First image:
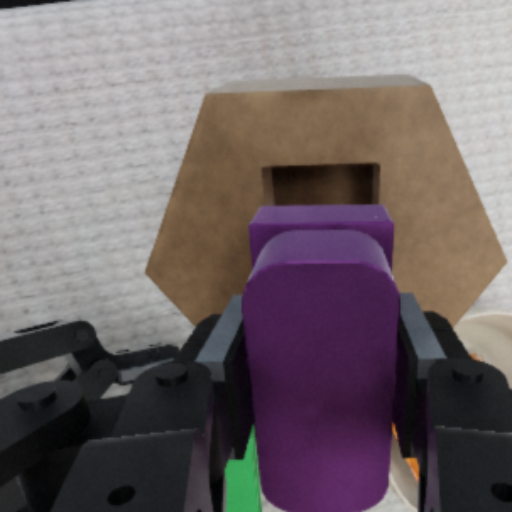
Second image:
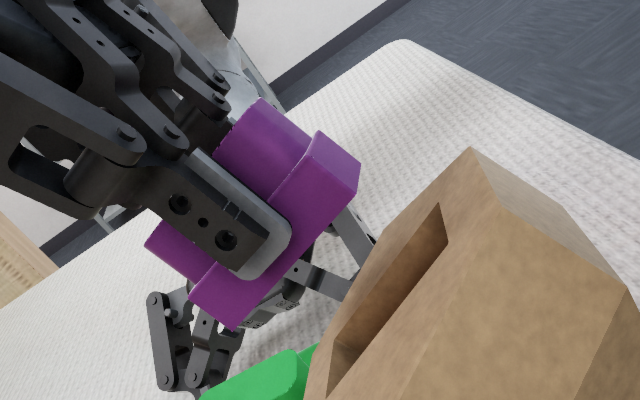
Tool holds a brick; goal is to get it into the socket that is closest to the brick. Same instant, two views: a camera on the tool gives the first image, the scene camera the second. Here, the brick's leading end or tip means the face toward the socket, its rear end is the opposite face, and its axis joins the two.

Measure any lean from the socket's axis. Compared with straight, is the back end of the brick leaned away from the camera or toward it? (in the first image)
Toward the camera
